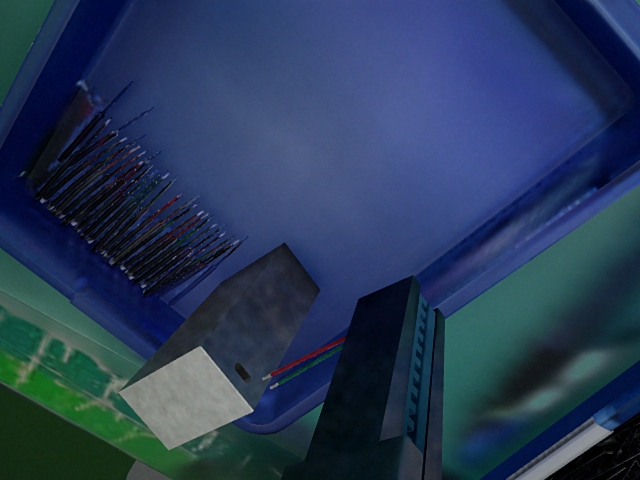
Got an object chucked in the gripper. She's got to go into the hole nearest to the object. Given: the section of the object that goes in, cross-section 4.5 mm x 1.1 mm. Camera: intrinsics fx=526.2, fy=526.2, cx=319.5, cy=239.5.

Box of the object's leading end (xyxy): [261, 377, 271, 389]
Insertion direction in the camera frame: [-0.77, 0.47, 0.43]
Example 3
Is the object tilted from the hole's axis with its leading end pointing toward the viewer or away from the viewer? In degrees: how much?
Toward, 3°
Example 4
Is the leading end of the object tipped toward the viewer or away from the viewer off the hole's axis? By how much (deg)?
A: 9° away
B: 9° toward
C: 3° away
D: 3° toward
D
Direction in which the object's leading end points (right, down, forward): [-0.78, 0.50, 0.37]
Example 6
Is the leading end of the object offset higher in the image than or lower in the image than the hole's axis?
Lower
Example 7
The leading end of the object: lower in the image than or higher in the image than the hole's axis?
Lower
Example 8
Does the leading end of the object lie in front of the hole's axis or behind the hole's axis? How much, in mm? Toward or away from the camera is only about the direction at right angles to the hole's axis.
In front, 2 mm
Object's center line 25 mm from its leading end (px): (335, 346)
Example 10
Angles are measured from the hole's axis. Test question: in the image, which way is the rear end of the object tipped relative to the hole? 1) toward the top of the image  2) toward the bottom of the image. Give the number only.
1
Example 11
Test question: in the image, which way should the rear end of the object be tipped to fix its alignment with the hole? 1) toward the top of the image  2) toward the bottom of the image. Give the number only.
2
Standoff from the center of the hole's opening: 8 mm
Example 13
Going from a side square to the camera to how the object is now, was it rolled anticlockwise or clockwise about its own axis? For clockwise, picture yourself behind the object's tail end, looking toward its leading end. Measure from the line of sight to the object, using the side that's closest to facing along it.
Anticlockwise
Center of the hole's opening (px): (242, 373)
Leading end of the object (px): (266, 383)
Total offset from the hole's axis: 6 mm
